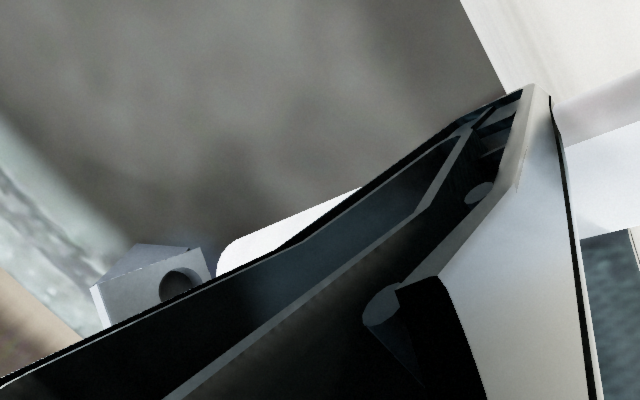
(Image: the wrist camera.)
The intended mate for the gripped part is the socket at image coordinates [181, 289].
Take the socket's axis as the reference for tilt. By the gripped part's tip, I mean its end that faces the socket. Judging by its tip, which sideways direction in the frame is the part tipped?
Left

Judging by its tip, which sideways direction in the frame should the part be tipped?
Right

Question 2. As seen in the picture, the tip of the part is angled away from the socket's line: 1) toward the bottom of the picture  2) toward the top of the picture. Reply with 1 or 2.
1

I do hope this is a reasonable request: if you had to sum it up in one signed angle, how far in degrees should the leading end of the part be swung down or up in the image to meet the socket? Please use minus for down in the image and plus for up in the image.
+3°

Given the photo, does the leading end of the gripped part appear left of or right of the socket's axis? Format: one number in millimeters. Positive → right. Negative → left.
-17

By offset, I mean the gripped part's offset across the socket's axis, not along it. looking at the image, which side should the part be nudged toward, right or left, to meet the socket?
right

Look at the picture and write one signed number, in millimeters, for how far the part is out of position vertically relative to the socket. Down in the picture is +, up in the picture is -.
+6 mm

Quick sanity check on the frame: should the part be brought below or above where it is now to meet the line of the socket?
Above
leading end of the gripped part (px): (253, 275)
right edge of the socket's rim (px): (203, 290)
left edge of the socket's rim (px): (158, 288)
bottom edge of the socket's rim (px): (179, 312)
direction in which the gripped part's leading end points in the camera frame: [-0.55, 0.28, 0.79]

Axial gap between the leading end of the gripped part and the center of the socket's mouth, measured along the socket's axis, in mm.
Can't tell exactly from nearly end-on: about 144 to 173 mm. A look from the side would settle it.
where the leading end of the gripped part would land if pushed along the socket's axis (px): (151, 298)
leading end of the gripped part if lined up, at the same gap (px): (303, 260)
